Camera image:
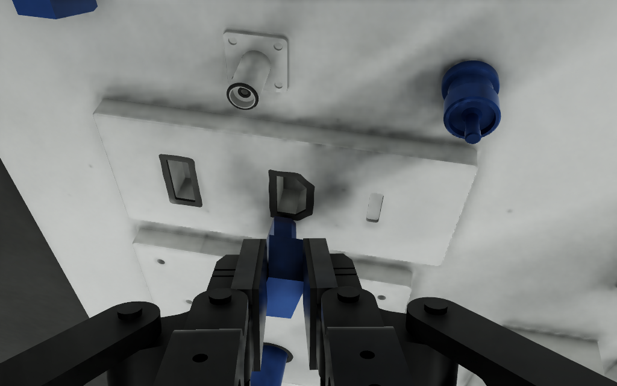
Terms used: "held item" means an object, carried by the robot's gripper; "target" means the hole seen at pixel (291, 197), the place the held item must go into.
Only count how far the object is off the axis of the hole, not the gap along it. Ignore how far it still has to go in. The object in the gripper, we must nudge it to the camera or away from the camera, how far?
To the camera, 15.7 mm.
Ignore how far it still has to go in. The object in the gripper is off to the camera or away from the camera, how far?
Away from the camera, 15.7 mm.
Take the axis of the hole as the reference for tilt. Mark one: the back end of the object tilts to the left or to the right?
right
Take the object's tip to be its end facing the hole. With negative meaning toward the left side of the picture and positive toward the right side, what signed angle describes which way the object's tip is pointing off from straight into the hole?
-11°
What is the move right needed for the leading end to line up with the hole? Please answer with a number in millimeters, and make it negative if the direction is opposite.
+0.5
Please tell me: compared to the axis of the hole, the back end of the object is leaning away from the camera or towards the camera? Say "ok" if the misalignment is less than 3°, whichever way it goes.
Towards
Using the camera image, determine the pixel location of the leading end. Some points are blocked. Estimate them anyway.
[280, 233]
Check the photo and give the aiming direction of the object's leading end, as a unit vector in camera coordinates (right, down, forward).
[-0.04, -0.71, 0.70]
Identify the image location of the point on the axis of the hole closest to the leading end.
[289, 205]
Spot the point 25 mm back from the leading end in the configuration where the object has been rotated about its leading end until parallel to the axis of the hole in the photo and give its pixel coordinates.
[264, 295]
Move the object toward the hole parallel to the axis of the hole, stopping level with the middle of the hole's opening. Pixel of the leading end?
[282, 225]
